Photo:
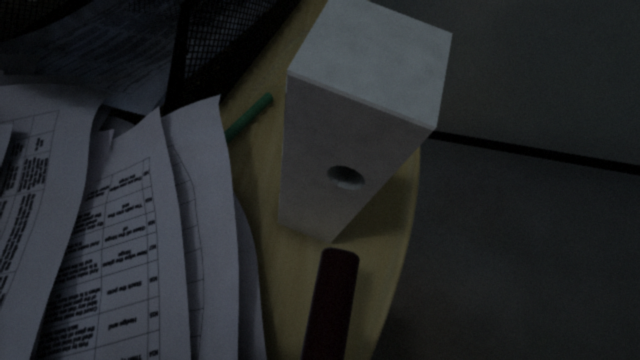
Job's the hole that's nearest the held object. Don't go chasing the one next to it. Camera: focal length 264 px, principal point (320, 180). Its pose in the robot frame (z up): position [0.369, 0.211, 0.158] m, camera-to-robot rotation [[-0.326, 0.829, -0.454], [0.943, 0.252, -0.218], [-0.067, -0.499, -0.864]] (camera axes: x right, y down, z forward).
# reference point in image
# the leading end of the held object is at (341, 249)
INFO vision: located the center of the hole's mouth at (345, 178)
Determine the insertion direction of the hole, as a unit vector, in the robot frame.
[-1.00, 0.00, 0.00]
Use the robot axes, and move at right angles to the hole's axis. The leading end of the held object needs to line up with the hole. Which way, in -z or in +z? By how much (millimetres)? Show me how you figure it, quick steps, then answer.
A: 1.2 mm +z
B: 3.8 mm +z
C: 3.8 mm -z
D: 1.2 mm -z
Move right ≈ -5.3 mm, along [0.00, 0.99, -0.11]
Move away from the camera ≈ 4.4 mm, along [0.00, -0.11, -0.99]
z: -5.3 × -0.11 + 4.4 × -0.99 = -3.8 mm
=> C
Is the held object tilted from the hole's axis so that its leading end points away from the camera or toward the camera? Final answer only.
toward
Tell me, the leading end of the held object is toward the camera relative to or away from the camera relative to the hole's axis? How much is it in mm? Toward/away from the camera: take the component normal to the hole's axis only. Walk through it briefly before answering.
Leading end at (341, 249), hole at (345, 178)
Gap along the axis ≈ 24.1 mm
Pushed straight in, it lands at (363, 176)
Its miss has a component of 6.9 px toward the camera
Scale that way ≈ 1.55 px/mm
Offset = 6.9 / 1.55 = 4.5 mm
=> toward, 4.5 mm
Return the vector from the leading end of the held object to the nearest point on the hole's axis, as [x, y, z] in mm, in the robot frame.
[0.0, -5.8, -3.8]
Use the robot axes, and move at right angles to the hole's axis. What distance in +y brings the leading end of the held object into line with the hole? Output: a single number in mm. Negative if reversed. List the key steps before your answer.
Move right ≈ -5.3 mm, along [0.00, 0.99, -0.11]
Move away from the camera ≈ 4.4 mm, along [0.00, -0.11, -0.99]
y: -5.3 × 0.99 + 4.4 × -0.11 = -5.7 mm
=> -5.7
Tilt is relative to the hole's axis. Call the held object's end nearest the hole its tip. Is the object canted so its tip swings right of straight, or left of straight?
Left
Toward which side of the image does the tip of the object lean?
Left
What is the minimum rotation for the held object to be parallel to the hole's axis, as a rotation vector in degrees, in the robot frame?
[0, -13, -6]
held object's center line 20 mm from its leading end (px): (327, 330)
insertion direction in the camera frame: [0.33, -0.83, 0.45]
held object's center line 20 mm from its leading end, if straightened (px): (317, 329)
